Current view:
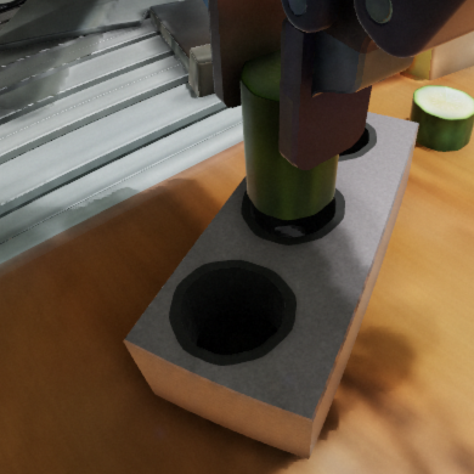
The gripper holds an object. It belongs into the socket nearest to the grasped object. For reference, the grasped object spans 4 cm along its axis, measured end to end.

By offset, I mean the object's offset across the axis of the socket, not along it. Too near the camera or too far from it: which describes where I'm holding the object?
Too near the camera.
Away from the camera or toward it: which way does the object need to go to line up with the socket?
away
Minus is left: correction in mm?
0.6 mm
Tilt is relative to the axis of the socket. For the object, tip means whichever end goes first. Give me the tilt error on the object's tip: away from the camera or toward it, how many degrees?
Away from the camera, 3°
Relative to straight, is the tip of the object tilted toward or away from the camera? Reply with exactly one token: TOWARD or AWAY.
AWAY
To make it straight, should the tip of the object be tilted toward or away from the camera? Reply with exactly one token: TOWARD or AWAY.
TOWARD
